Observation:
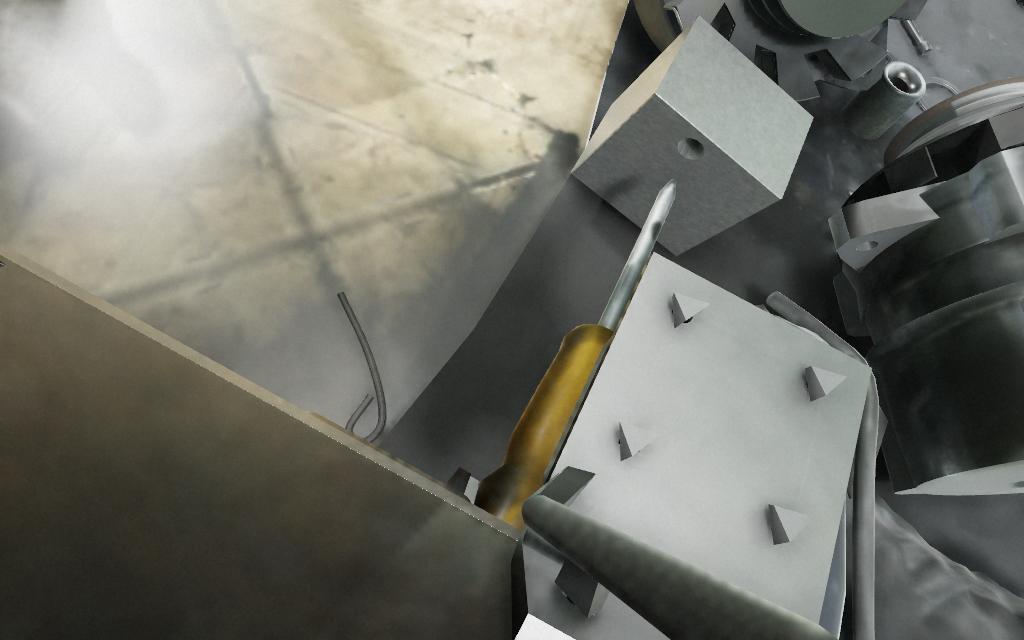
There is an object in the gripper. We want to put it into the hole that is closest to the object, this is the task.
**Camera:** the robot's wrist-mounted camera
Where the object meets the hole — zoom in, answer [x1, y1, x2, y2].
[600, 110, 740, 250]
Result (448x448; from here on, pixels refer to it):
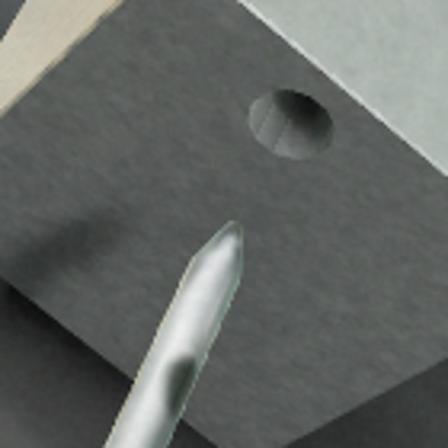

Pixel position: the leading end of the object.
[235, 227]

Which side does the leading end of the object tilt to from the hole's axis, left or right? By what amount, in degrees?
Left, 1°

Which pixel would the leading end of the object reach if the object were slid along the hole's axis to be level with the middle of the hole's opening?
[293, 111]

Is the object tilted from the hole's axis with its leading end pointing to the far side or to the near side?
Far side

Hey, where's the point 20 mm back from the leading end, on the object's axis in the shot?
[189, 329]

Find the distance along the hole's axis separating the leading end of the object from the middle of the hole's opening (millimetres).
21 mm

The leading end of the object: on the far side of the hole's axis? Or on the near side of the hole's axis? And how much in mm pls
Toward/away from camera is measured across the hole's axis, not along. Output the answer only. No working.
Near side, 2 mm

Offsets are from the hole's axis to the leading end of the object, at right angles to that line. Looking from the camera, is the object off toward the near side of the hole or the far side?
Near side

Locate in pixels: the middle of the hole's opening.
[290, 125]

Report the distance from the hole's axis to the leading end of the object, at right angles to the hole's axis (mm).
2 mm

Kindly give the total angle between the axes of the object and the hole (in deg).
9°
